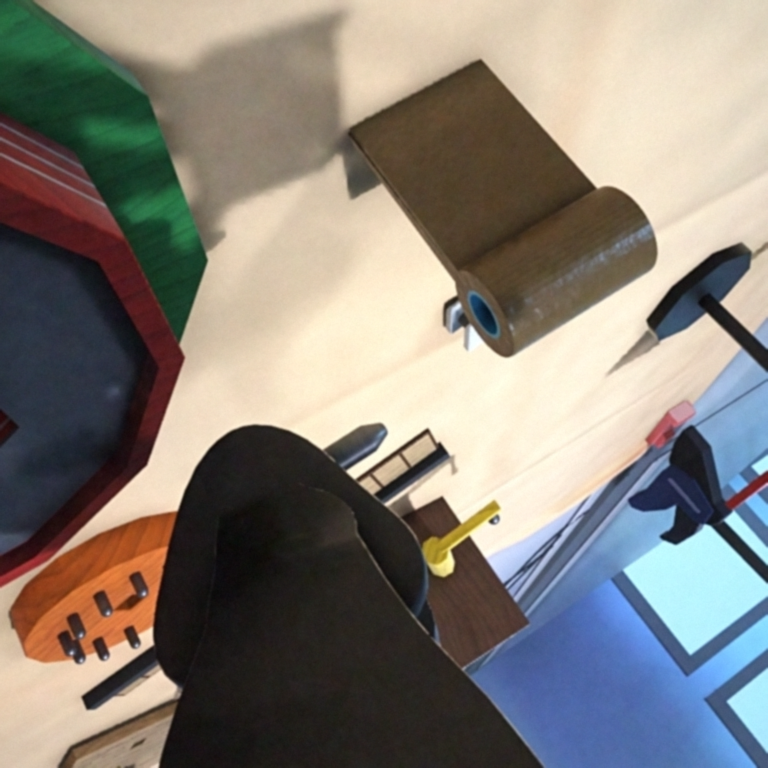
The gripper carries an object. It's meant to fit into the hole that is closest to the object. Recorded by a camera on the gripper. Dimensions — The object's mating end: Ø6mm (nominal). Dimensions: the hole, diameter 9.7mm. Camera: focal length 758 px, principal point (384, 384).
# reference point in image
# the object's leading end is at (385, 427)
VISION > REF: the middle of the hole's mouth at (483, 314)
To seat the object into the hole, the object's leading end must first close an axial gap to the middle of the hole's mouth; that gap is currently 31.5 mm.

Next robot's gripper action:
Move the object 9 mm toward the top of the picture and 6 mm away from the viewer. Then slide it straight in.
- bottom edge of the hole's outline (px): (495, 334)
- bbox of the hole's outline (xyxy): [470, 294, 497, 334]
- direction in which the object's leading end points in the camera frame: [0.83, -0.52, 0.21]
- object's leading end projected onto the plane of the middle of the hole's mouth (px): (514, 347)
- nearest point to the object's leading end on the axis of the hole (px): (357, 390)
